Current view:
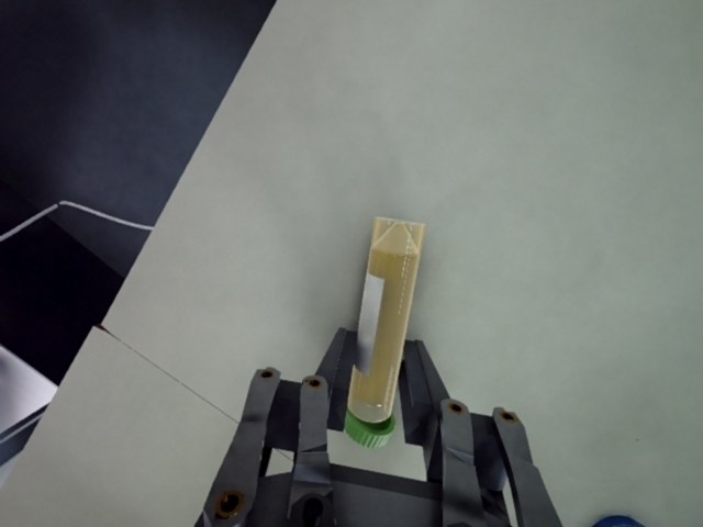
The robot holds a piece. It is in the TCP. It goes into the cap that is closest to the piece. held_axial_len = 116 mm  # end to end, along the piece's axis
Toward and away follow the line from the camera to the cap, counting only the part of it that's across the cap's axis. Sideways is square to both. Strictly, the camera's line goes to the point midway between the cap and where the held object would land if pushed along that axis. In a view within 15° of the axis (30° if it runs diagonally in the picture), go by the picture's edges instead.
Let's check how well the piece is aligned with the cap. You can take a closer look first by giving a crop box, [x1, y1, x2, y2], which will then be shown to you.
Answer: [310, 270, 540, 500]
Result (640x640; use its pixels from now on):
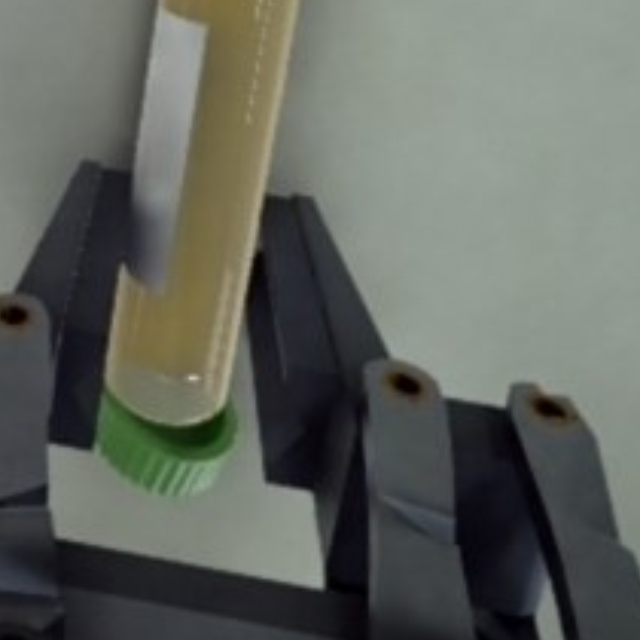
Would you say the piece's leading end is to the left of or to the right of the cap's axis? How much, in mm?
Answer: Left, 2.2 mm
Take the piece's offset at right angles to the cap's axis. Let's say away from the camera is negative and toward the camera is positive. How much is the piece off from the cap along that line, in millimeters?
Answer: +5.1 mm
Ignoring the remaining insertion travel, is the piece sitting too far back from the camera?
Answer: No.
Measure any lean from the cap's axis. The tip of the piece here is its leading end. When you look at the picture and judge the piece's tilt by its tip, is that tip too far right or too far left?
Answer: The tip is too far right.
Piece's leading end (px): (165, 380)
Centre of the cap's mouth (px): (169, 394)
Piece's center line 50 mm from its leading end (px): (199, 174)
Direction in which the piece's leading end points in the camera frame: [-0.13, 0.97, 0.21]
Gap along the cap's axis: 6.7 mm
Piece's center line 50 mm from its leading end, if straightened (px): (254, 193)
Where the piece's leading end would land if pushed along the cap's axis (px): (154, 402)
